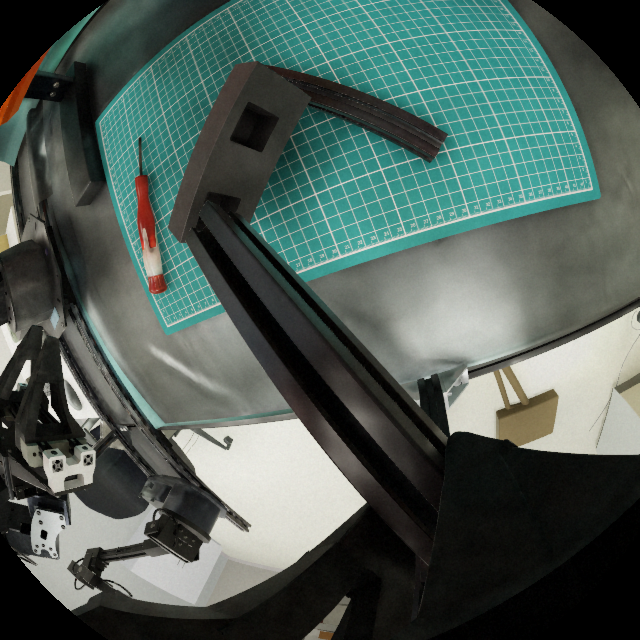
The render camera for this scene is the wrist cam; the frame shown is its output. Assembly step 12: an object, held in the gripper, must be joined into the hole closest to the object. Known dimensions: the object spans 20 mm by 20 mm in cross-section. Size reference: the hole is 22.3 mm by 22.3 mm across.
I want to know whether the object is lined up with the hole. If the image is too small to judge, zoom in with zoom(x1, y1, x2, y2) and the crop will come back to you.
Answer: zoom(80, 130, 360, 410)
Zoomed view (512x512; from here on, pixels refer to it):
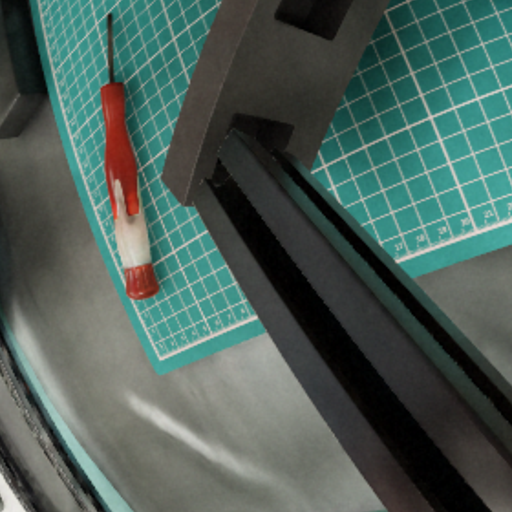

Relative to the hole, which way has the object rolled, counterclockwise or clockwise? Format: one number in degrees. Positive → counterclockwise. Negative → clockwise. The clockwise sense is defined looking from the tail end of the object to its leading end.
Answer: -10

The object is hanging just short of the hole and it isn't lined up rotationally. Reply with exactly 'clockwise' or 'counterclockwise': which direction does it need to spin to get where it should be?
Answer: counterclockwise

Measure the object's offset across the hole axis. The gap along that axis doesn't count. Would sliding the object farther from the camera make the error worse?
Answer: No

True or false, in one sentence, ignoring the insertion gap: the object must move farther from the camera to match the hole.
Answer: True, it must move farther from the camera.

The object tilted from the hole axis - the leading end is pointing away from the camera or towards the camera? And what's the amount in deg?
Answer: 1° away

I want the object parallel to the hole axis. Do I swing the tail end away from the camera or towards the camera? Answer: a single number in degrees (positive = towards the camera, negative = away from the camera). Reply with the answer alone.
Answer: -1

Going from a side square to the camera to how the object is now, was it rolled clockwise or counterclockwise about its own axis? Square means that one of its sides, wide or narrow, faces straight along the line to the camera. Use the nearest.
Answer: counterclockwise

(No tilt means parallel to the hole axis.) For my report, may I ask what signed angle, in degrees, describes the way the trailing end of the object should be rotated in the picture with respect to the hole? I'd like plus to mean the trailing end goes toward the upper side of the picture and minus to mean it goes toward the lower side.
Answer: +6°

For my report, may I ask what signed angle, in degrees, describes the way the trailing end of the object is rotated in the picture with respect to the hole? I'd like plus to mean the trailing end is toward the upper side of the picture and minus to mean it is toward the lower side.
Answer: -6°

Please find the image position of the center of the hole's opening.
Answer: (253, 152)

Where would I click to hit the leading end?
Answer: (243, 177)

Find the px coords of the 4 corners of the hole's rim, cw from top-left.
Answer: (234, 111), (295, 125), (270, 189), (210, 183)

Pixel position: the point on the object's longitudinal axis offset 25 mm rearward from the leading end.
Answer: (286, 233)

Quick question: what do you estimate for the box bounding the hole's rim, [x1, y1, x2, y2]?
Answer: [210, 111, 295, 189]

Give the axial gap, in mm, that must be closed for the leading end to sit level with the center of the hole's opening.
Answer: 27 mm

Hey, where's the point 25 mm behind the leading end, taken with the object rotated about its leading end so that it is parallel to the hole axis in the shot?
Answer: (296, 225)

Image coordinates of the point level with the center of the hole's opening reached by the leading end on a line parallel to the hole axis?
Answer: (204, 142)

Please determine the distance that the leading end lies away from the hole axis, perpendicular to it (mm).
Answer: 17
